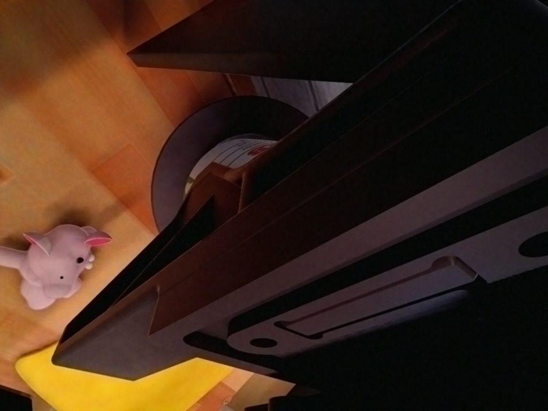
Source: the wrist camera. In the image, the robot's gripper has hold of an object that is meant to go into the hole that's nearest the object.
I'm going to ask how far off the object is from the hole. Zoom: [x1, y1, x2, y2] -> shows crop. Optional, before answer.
[160, 60, 460, 360]
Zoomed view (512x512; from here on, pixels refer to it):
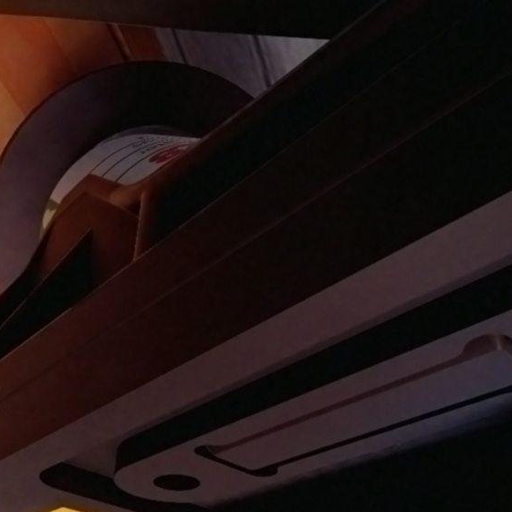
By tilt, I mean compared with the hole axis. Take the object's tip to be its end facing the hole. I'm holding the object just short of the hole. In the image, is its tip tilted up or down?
Up
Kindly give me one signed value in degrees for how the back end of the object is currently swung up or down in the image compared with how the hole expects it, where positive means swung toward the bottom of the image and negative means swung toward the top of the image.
+7°
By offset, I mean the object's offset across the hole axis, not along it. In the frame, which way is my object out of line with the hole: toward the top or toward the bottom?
bottom
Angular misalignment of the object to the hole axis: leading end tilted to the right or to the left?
Left
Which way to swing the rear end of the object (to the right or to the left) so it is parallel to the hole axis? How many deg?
13 degrees left
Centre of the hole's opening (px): (160, 232)
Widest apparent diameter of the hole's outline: 210 px
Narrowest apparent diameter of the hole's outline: 205 px
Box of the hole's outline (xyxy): [52, 125, 259, 334]
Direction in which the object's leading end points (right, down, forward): [-0.45, -0.21, 0.87]
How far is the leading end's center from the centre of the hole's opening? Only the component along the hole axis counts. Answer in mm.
Unclear from nearly end-on: about 5 to 25 mm. A side view would settle it.
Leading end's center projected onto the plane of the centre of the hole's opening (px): (140, 238)
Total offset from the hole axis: 7 mm
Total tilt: 14 degrees
